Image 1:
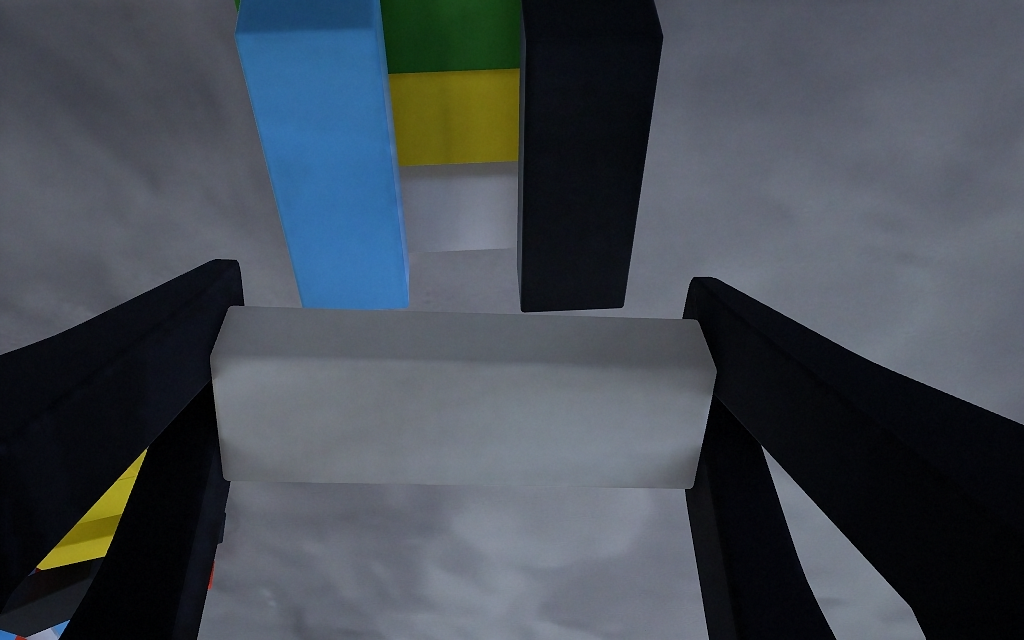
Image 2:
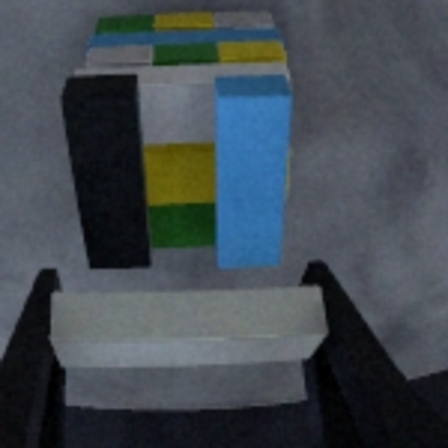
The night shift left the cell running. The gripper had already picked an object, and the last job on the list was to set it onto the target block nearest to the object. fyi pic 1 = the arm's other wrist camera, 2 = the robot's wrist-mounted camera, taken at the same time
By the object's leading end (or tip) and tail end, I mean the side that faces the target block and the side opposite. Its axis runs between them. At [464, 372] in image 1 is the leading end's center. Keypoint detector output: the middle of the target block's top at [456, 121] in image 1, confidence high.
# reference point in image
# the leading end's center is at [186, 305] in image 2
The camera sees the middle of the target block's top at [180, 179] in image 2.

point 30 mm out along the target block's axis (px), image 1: [463, 286]
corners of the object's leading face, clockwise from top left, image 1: [227, 303], [699, 317], [677, 433], [239, 424]
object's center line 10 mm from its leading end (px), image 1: [465, 426]
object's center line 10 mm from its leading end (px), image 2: [189, 353]
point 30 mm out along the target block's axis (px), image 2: [183, 263]
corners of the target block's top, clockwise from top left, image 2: [143, 153], [216, 150], [216, 204], [147, 206]
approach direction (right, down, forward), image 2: [-0.08, -0.53, 0.85]
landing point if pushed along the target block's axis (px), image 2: [181, 178]
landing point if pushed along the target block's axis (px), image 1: [454, 123]
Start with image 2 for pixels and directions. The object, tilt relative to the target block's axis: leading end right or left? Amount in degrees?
left, 1°
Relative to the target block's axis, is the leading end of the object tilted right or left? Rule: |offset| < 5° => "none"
none
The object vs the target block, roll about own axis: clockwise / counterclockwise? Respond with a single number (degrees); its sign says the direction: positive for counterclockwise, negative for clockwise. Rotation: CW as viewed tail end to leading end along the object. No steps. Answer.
-4
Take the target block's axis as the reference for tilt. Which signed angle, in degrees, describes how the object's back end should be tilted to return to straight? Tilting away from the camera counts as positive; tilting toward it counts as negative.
-20°
